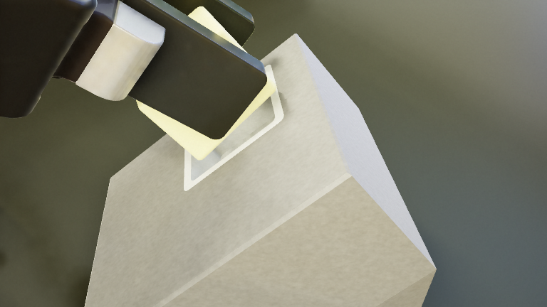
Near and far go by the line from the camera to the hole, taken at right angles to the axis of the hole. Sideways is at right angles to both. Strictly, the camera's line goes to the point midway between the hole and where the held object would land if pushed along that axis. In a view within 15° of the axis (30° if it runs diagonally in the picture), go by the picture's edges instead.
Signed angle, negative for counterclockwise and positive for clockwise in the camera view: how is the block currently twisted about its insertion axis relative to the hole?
-11.8°
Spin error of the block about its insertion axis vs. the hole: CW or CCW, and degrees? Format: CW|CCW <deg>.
CCW 11.8
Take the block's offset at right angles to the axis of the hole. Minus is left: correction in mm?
-2.9 mm
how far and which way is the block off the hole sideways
2.9 mm right
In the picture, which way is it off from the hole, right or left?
right
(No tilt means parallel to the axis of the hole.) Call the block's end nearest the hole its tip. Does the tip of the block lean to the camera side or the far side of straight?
It leans to the far side, by 3.0°.
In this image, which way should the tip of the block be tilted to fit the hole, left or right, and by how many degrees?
Left, 1.6 degrees
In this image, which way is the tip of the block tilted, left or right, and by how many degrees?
Right, 1.6 degrees
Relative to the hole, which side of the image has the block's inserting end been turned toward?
Right
